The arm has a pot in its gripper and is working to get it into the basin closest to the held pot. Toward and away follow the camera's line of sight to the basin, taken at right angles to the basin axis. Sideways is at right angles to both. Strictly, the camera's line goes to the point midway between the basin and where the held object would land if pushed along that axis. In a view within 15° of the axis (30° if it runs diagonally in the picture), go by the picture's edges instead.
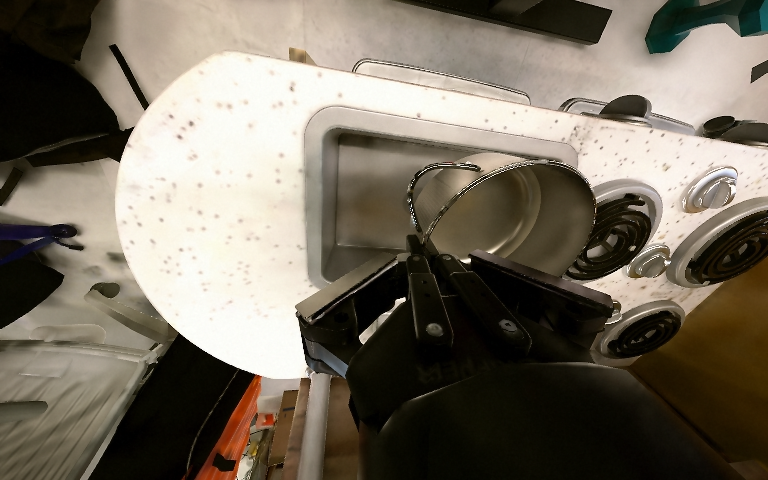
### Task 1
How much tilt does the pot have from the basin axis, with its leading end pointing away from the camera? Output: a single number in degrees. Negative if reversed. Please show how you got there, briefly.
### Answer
If it were straight, the pot would be seen about 36° from end-on
It's seen about 37° from end-on
Its back end leans 37 - 36 = 1° farther from the camera, so its leading end points closer to the camera
So: -1
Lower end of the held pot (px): (468, 215)
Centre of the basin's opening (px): (434, 228)
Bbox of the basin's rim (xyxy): [321, 125, 568, 290]
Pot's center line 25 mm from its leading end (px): (481, 228)
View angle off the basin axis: 33°
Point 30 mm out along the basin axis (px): (444, 242)
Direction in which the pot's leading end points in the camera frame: [-0.13, -0.52, 0.84]
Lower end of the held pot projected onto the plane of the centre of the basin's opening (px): (462, 211)
